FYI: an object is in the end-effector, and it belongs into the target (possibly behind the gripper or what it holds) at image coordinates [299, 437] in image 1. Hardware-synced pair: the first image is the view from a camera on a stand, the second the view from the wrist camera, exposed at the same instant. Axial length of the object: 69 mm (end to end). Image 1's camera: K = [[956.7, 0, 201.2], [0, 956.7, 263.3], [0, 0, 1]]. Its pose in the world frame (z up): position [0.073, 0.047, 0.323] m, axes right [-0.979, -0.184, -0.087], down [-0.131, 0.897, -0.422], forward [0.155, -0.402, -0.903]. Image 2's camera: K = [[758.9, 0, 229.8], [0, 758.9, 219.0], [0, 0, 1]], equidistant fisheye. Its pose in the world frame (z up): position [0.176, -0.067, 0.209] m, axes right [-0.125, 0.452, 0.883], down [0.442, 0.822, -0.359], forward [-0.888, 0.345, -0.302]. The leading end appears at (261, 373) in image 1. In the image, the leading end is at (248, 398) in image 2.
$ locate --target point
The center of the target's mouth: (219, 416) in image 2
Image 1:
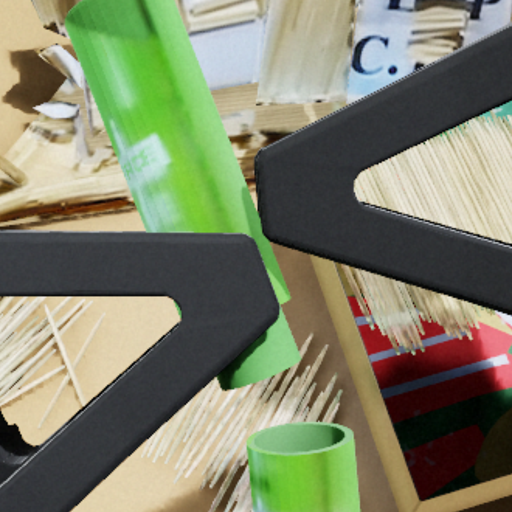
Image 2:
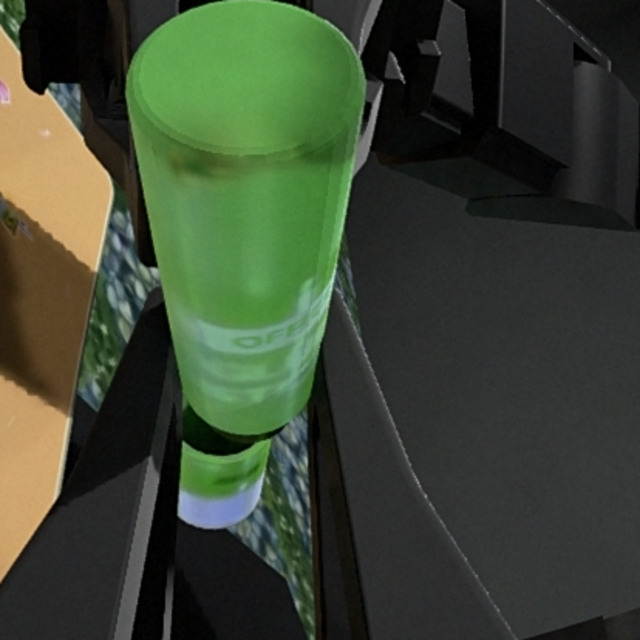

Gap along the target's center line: 13.0 mm
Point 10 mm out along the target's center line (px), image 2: (223, 381)
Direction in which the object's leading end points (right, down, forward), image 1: [0.37, 0.93, 0.01]
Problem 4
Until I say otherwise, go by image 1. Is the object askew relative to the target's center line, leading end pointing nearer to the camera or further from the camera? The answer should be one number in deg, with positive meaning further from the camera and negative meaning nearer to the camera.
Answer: -5
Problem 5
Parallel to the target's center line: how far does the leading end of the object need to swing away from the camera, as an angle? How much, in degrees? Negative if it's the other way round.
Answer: +5
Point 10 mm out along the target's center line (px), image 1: (293, 382)
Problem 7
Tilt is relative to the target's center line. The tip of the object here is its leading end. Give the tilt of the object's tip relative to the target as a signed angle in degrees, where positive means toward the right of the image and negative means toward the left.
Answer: +16°
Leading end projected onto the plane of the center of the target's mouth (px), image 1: (268, 447)
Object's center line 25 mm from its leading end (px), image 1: (207, 238)
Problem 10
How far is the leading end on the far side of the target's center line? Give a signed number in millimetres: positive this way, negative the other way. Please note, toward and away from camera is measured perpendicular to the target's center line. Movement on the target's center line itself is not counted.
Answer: -3.8
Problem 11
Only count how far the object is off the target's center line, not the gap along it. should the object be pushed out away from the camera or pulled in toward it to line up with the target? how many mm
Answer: pushed out away from the camera, 3.8 mm
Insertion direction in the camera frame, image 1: [0.11, 0.99, 0.11]
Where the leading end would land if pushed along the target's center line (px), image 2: (241, 444)
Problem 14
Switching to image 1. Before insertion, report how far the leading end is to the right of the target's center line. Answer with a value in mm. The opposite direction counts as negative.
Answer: -5.4
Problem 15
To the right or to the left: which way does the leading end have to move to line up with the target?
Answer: Right
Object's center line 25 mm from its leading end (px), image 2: (247, 325)
